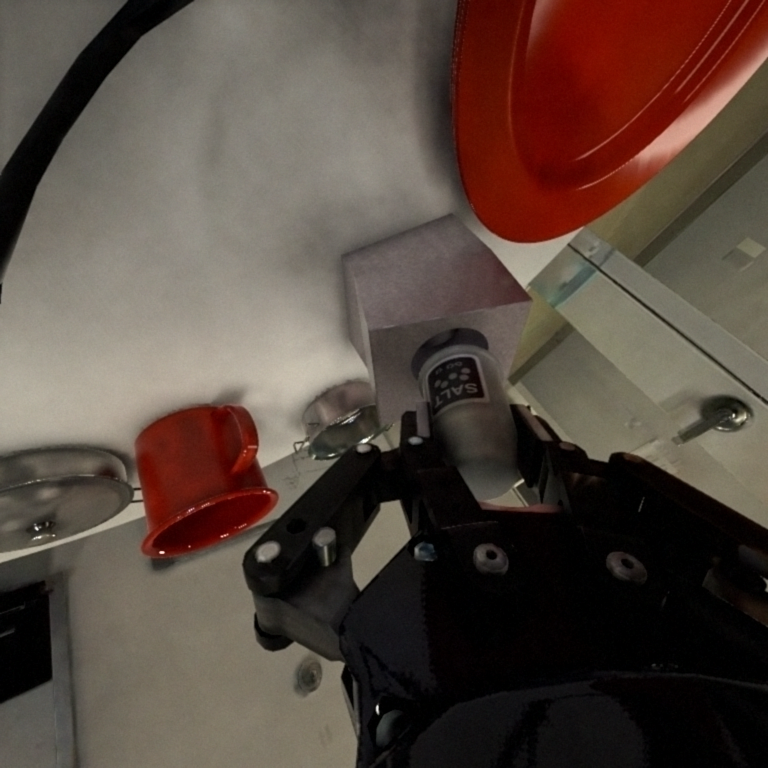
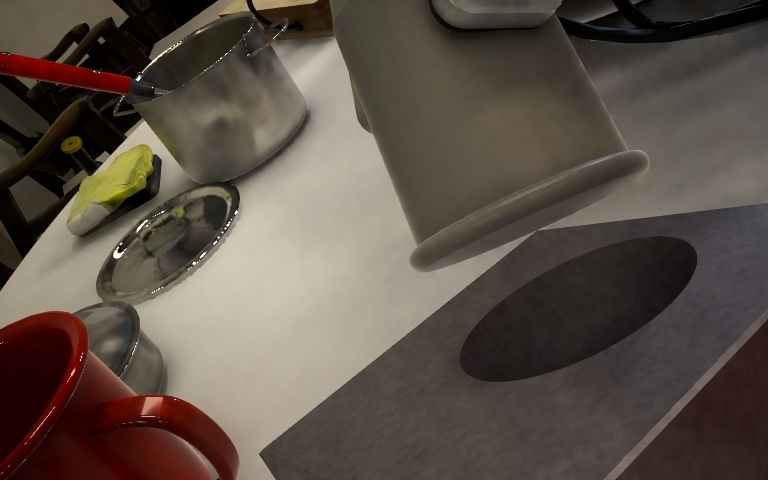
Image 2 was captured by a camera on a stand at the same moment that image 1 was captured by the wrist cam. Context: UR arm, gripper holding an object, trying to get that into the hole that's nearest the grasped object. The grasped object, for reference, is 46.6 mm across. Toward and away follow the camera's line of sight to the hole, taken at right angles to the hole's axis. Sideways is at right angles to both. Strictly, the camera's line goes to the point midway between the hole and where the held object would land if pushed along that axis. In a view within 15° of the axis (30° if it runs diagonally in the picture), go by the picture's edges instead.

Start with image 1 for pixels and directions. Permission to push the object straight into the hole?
No. Tilt the object's back end 7° right and 18° to the far side, pivoting on its leading end. Then push it straight in.
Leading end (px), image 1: (459, 379)
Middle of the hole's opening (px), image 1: (449, 359)
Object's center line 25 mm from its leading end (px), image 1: (465, 408)
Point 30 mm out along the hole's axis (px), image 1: (467, 398)
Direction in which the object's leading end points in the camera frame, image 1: [0.06, -0.58, 0.81]
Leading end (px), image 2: (532, 225)
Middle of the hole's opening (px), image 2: (572, 304)
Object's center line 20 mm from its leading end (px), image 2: (487, 127)
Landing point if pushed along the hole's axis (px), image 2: (574, 302)
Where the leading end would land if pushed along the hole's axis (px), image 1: (449, 358)
